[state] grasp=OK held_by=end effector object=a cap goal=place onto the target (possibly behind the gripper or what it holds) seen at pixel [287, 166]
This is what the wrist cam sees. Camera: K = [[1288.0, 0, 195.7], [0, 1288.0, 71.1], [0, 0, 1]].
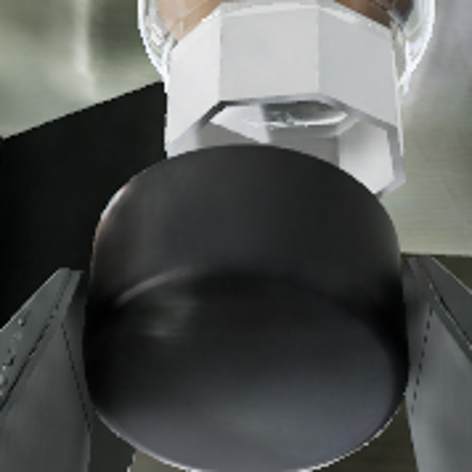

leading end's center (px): (246, 257)
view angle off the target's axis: 56.1°
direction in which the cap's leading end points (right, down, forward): [0.05, -0.61, 0.79]
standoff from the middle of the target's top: 13.4 mm
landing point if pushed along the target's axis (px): (247, 164)
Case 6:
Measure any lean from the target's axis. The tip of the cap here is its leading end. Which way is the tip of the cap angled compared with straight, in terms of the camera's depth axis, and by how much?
Away from the camera, 14.4°
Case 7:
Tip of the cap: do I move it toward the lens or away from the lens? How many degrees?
Toward the lens, 14.4°
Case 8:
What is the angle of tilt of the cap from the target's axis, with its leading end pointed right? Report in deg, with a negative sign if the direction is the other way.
0.0
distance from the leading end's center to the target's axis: 5.1 mm
